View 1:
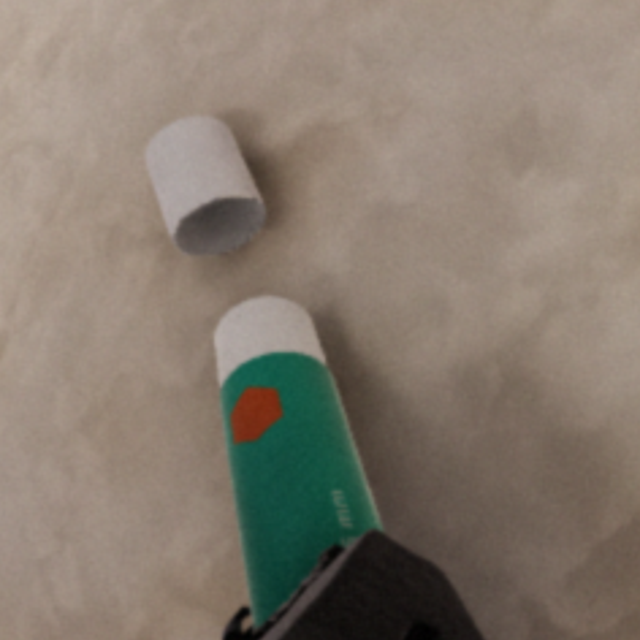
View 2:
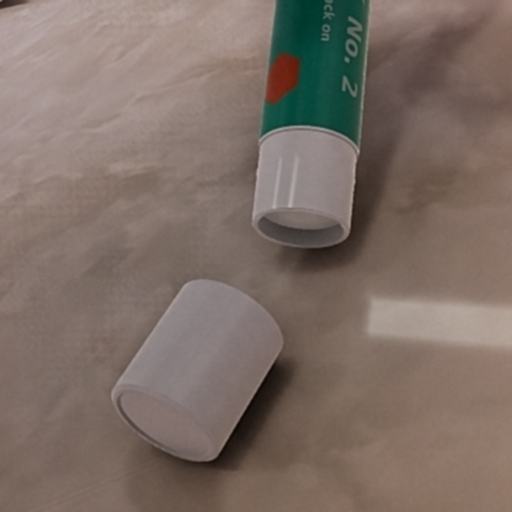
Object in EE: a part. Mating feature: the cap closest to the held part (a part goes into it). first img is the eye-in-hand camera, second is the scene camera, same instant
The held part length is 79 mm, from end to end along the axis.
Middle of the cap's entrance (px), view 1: [219, 227]
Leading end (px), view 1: [264, 334]
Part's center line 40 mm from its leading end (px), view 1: [304, 509]
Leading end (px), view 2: [300, 229]
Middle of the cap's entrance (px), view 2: [230, 320]
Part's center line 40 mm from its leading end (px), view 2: [319, 42]
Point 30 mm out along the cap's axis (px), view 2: [307, 200]
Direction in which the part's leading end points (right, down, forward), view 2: [-0.10, 0.94, -0.34]
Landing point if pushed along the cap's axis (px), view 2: [239, 327]
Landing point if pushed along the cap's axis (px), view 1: [222, 232]
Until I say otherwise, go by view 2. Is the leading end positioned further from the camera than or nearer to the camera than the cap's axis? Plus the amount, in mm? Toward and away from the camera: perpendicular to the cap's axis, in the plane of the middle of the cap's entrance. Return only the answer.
Further, 0.4 mm
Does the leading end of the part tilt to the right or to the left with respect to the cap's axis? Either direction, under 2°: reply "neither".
Right
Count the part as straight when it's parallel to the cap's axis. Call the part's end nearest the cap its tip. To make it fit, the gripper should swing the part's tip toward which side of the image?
Left
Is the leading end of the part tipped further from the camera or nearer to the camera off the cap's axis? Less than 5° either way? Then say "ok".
Further
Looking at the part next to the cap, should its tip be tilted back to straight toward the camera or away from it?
Its tip should be tilted back toward the camera.
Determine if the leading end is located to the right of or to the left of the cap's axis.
Right
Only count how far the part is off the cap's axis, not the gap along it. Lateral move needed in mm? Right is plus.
-1.7 mm
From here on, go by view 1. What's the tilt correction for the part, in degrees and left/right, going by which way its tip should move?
6° left
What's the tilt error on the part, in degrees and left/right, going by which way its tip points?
6° right
